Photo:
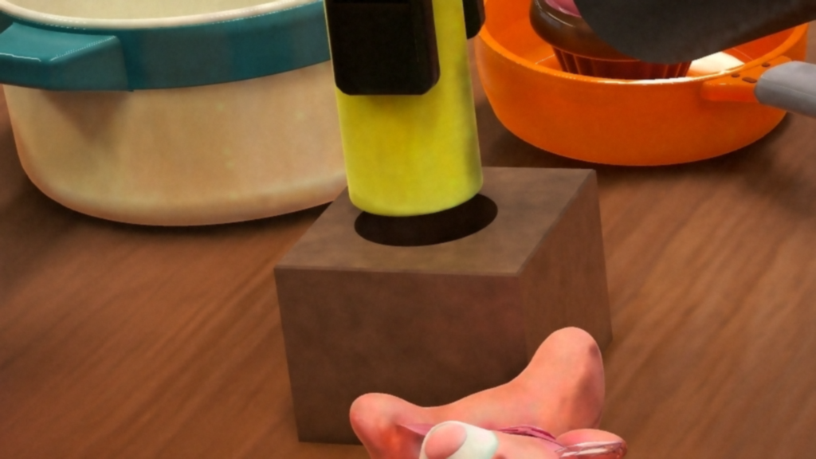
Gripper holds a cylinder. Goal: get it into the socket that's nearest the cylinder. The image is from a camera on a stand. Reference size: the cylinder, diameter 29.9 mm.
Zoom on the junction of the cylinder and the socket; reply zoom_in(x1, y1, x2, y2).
zoom_in(260, 30, 550, 320)
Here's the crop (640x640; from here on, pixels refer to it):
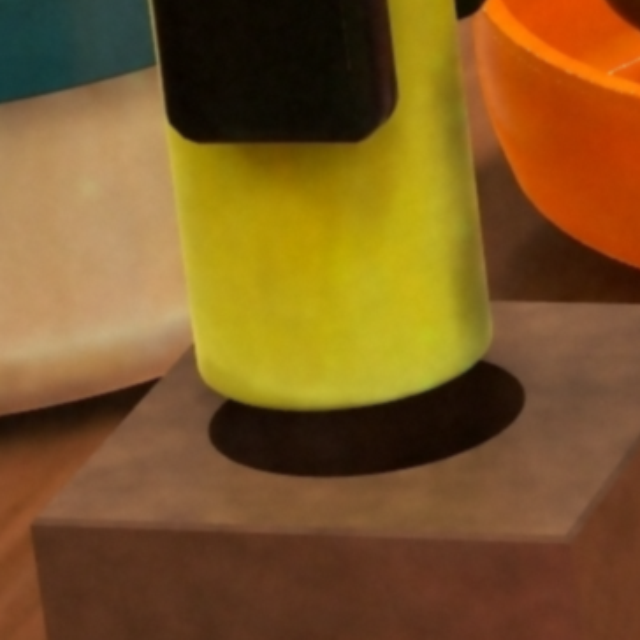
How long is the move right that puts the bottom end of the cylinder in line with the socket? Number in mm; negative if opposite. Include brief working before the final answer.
Lower end at (345, 354), socket at (366, 412)
Gap along the axis ≈ 4.6 mm
Pushed straight in, it lands at (351, 396)
Its miss has a component of 13.3 px left
Scale that way ≈ 9.94 px/mm
Offset = 13.3 / 9.94 = 1.3 mm
Answer: 1.3
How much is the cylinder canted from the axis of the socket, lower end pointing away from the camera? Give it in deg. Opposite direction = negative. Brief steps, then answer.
Lower end at (345, 354)
20 mm back along its center line: (322, 169)
If it were straight, that would be at (322, 169)
The difference has a component of 0.3 px toward the camera
At about 3.48 px/mm, that's 0.3 / 3.48 = 0.1 mm
Its rear end leans asin(0.1 / 20) = 0° that way
Answer: 0
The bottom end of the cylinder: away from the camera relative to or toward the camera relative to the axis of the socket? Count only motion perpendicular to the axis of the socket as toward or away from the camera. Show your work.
Lower end at (345, 354), socket at (366, 412)
Gap along the axis ≈ 4.6 mm
Pushed straight in, it lands at (351, 396)
Its miss has a component of 18.6 px away from the camera
Scale that way ≈ 3.76 px/mm
Offset = 18.6 / 3.76 = 4.9 mm
Answer: Away
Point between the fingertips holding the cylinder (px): (340, 67)
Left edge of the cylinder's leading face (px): (198, 372)
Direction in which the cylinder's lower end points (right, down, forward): [0.12, 0.92, 0.39]
